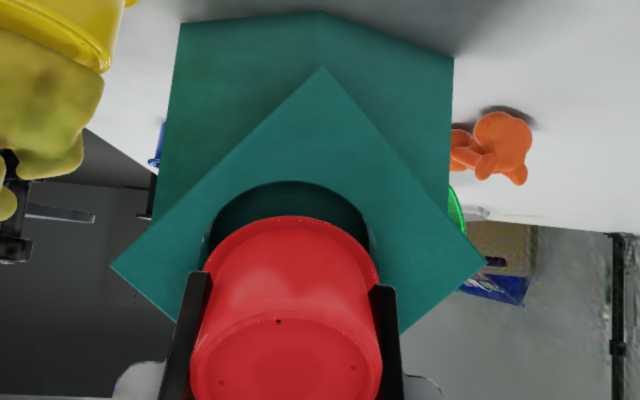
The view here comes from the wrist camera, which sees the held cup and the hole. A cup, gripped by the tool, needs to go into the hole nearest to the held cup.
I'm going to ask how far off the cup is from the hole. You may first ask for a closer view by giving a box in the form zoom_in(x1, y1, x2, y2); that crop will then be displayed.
zoom_in(70, 10, 460, 400)
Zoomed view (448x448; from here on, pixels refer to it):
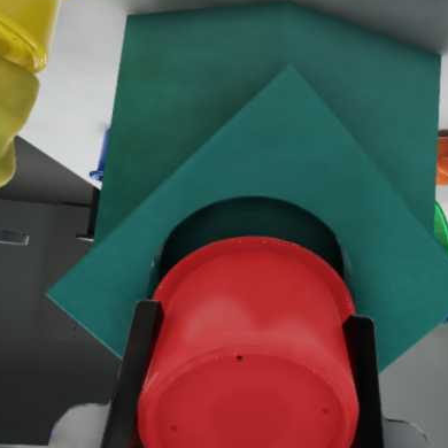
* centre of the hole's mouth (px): (252, 298)
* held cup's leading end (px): (253, 326)
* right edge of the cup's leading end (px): (353, 326)
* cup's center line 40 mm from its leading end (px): (250, 420)
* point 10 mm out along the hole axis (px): (252, 310)
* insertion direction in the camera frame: [-0.08, -0.23, 0.97]
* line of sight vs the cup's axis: 36°
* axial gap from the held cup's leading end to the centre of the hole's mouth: 0.007 m
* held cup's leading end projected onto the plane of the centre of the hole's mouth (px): (253, 317)
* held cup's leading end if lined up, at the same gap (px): (252, 306)

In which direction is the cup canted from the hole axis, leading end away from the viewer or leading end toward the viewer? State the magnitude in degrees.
toward, 9°

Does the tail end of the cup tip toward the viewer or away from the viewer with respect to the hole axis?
away

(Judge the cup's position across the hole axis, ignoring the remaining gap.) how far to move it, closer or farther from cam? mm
closer, 8 mm

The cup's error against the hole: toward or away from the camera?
Away

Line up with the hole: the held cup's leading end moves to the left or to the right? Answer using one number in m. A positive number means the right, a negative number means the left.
0.000
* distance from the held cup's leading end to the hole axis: 0.008 m
